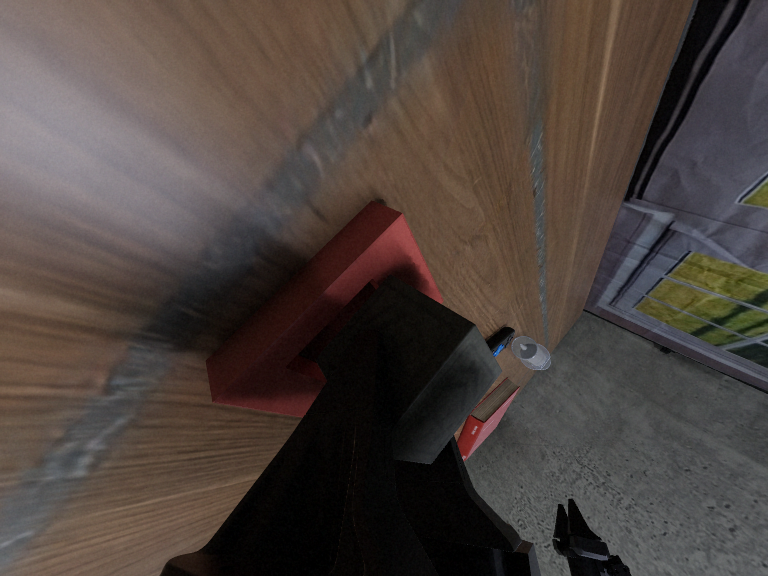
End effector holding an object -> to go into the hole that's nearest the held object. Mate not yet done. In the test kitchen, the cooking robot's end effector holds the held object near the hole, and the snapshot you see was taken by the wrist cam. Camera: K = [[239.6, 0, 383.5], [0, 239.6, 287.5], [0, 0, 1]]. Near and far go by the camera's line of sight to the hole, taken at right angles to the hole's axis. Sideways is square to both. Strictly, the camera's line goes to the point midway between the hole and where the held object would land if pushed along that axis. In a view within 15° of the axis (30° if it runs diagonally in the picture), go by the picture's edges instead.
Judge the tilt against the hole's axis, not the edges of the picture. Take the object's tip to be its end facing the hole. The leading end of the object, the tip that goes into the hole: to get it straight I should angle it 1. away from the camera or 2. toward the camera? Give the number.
2

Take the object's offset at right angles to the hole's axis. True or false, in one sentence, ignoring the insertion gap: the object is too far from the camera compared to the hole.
False, it is not too far from the camera.

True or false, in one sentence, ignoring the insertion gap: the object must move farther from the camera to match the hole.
True, it must move farther from the camera.

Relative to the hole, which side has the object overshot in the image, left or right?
Right

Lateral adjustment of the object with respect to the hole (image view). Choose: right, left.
Left

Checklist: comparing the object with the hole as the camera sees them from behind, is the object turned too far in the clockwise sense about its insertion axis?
No

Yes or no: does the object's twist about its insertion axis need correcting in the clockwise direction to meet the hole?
Yes

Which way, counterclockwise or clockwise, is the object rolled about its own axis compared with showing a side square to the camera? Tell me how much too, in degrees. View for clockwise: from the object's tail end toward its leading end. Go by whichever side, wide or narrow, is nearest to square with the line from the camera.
4° counterclockwise

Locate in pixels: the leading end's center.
[380, 336]

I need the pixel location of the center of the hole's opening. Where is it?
[358, 341]

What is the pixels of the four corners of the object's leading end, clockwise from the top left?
[389, 273], [429, 319], [372, 387], [313, 359]

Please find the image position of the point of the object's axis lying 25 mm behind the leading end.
[408, 363]

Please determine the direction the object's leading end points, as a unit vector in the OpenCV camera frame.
[-0.56, -0.38, 0.74]

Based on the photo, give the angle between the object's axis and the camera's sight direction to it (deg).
49

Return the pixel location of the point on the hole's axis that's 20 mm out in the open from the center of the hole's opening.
[377, 364]

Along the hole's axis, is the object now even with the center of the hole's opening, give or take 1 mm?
No

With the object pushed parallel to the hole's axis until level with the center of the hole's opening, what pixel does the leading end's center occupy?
[371, 327]
